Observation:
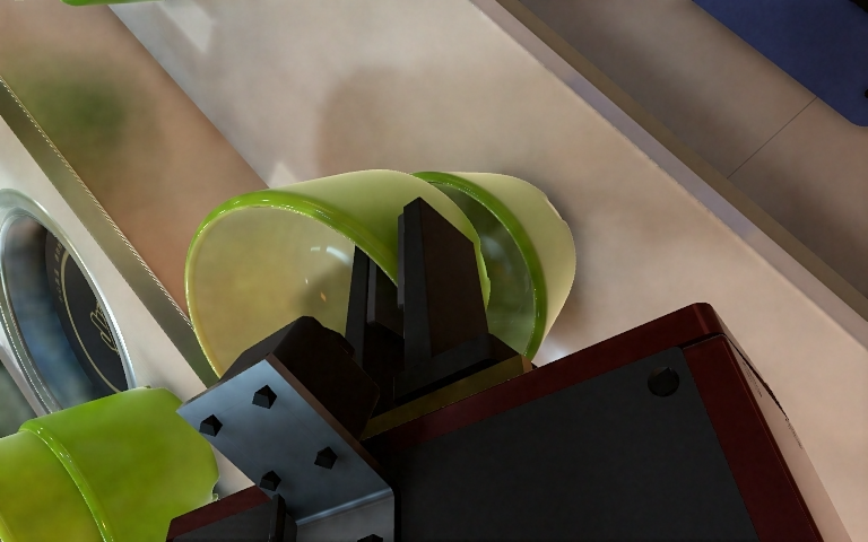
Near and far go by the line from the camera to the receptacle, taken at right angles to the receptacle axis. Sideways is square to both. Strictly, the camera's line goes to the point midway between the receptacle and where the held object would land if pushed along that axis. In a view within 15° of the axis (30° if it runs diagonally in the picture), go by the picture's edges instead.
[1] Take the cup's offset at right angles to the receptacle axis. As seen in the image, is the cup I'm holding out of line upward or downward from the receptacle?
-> upward
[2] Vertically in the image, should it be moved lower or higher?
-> Lower
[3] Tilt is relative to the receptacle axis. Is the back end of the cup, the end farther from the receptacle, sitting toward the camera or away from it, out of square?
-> Toward the camera
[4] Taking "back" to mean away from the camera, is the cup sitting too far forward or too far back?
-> too far back
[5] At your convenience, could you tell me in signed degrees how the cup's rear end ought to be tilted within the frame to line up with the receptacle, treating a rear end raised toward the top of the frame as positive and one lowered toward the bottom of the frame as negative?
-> +10.4°
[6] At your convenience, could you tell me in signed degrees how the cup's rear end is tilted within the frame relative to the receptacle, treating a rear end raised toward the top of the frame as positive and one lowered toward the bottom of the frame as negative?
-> -10.4°
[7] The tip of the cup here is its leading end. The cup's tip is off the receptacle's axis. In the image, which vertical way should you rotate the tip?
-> Down
